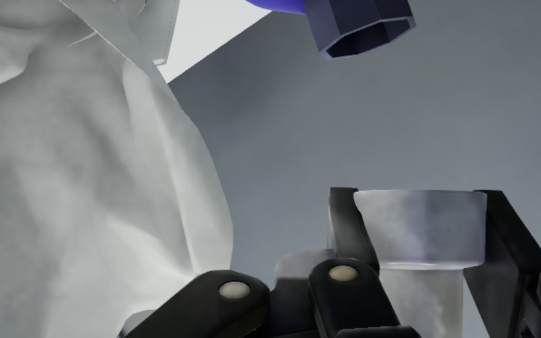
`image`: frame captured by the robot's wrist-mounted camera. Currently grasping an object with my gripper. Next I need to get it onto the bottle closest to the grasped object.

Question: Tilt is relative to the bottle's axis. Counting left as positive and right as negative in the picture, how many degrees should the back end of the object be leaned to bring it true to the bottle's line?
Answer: -19°

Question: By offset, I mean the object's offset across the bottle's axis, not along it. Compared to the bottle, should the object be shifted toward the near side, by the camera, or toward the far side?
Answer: Toward the near side, 2.7 mm.

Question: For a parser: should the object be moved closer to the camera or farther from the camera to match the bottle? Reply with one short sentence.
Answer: It should be moved closer to the camera.
